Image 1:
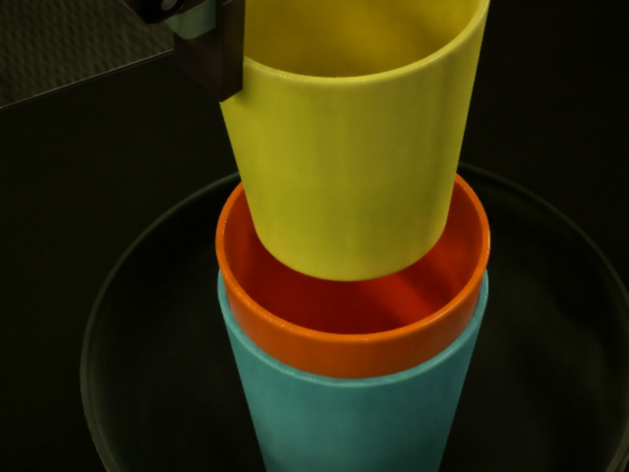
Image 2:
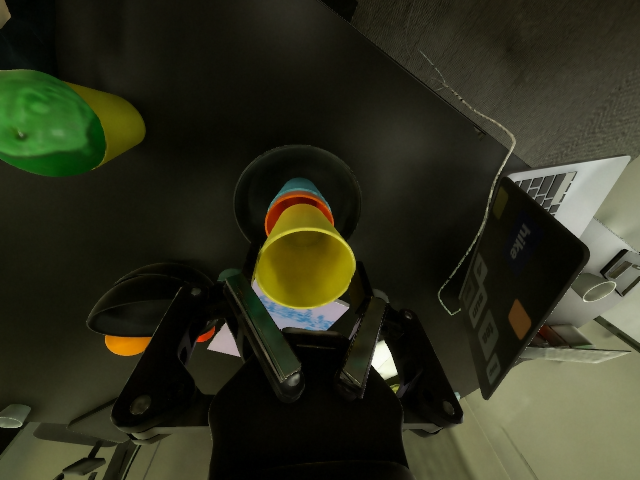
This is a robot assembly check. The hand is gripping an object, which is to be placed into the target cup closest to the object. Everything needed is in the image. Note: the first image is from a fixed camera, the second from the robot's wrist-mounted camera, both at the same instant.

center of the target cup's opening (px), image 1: (353, 235)
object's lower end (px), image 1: (350, 215)
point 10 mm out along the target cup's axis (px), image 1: (353, 211)
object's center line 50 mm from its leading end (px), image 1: (344, 81)
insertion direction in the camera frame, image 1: [0.01, 0.68, 0.74]
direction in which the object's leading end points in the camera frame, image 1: [0.04, 0.72, 0.70]
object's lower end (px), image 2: (302, 226)
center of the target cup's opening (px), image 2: (299, 227)
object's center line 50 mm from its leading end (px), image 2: (304, 250)
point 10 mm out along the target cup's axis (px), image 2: (299, 232)
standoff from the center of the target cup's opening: 4 mm
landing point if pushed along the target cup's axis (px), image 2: (302, 225)
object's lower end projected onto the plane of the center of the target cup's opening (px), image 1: (350, 224)
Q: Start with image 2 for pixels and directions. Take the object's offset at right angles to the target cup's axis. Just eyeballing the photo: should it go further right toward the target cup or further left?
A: It should go further left.
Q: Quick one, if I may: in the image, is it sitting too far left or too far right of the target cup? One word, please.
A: right
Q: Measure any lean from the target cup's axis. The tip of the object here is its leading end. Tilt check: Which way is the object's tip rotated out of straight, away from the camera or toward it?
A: The tip is rotated 3° away from the camera.
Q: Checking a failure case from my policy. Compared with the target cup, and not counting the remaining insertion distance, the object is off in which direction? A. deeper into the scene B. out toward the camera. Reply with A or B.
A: B
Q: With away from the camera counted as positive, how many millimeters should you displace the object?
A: 3 mm
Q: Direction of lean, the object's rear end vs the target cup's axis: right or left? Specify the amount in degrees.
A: right, 1°
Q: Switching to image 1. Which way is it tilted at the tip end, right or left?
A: right
